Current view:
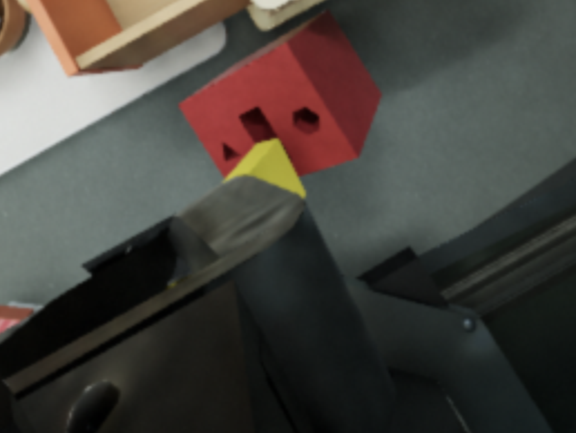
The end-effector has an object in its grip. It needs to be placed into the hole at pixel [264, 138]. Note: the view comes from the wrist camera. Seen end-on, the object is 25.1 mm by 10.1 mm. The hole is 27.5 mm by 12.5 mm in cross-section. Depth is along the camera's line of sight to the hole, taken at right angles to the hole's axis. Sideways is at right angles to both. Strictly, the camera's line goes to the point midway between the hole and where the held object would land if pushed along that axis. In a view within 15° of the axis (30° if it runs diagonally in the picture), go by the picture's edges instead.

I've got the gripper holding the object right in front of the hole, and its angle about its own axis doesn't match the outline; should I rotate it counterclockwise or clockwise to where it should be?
Rotate it 7° counterclockwise.

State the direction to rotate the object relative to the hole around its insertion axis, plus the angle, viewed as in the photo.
counterclockwise, 7°

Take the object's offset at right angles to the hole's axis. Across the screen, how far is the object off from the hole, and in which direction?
12 mm to the right

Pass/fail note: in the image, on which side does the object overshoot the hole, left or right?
Right
